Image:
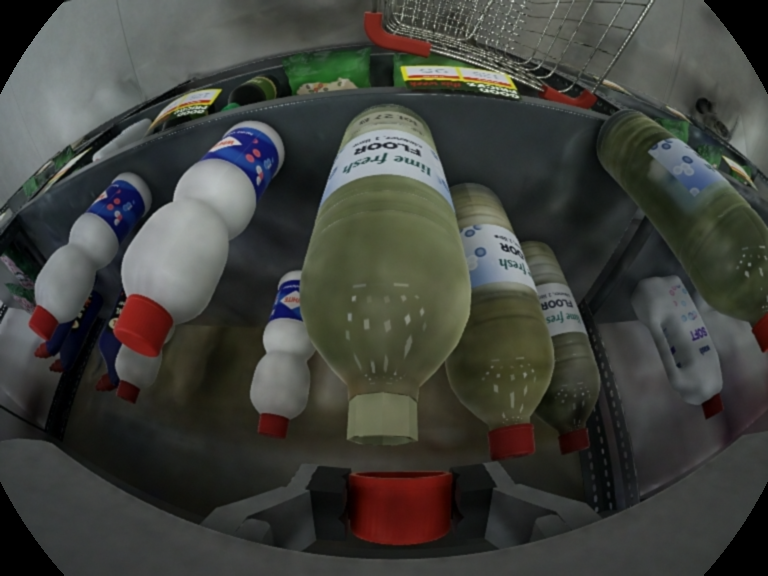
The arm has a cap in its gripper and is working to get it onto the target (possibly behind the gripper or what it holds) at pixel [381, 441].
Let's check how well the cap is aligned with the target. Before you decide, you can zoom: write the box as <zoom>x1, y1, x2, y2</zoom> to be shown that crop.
<zoom>270, 350, 480, 560</zoom>
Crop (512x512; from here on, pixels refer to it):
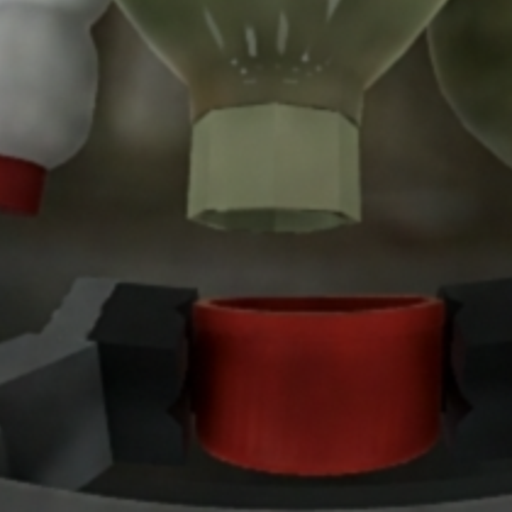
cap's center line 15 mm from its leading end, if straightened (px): (317,418)
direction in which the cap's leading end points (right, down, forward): [0.01, -0.85, 0.53]
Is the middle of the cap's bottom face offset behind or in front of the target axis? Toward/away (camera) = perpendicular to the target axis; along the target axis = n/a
in front
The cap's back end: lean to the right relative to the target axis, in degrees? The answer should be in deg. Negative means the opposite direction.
0
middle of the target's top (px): (272,221)
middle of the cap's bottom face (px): (318,303)
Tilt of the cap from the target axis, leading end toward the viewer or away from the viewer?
toward
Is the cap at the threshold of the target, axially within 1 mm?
no
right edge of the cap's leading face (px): (444,297)
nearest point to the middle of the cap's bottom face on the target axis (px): (270,308)
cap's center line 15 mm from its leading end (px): (318,416)
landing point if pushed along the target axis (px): (318,202)
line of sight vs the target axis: 80°
